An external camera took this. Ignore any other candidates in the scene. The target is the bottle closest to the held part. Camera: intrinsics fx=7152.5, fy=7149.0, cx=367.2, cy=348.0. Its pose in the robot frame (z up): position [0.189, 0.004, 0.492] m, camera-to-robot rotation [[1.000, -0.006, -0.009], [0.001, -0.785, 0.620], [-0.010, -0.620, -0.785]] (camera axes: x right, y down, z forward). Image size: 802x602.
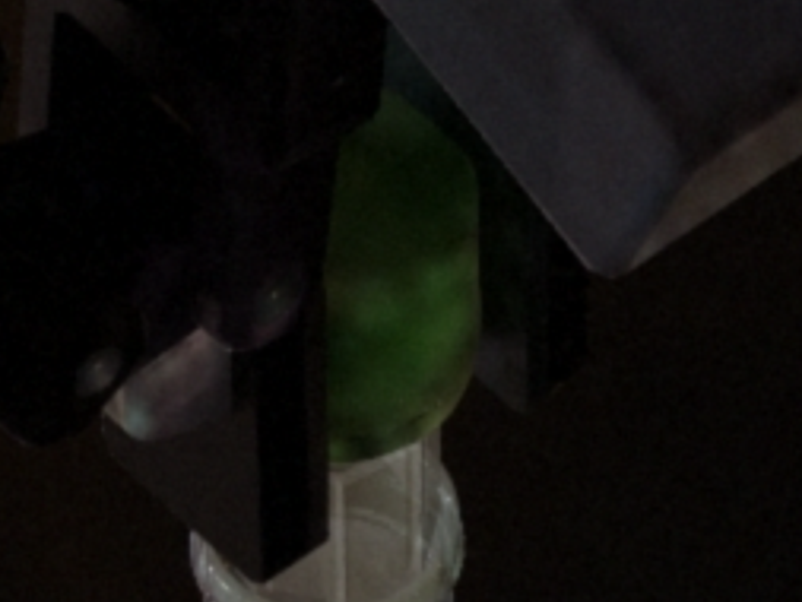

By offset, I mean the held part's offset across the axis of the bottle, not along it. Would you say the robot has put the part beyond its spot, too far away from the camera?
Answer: No
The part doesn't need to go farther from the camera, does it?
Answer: Yes, it does.
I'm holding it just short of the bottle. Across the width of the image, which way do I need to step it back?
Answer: To the left.
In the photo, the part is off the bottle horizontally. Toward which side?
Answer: The right side
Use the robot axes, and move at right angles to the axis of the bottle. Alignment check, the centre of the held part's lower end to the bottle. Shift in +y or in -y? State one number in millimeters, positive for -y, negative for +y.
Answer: -1.7
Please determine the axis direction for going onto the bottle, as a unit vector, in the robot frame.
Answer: [0.00, 0.00, -1.00]
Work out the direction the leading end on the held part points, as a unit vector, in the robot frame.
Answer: [-0.01, 0.01, -1.00]
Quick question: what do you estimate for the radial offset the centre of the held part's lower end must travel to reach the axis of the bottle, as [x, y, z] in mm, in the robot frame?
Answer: [-0.8, 1.7, 0.0]
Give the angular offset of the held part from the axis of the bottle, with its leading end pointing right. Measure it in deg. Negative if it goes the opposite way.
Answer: -1
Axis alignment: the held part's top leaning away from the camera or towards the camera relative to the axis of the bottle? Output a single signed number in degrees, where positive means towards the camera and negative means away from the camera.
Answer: 1
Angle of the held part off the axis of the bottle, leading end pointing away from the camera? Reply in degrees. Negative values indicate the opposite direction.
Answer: 1
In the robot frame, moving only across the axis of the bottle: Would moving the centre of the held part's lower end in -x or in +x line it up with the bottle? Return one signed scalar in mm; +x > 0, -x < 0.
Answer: -0.8
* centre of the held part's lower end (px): [331, 350]
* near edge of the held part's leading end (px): [334, 466]
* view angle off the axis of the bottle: 38 degrees
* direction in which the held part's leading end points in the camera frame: [0.00, 0.61, 0.79]
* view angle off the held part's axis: 38 degrees
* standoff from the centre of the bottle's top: 8.3 mm
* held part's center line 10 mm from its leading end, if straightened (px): [329, 278]
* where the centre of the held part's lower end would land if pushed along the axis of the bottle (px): [332, 409]
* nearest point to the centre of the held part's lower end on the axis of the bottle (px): [322, 335]
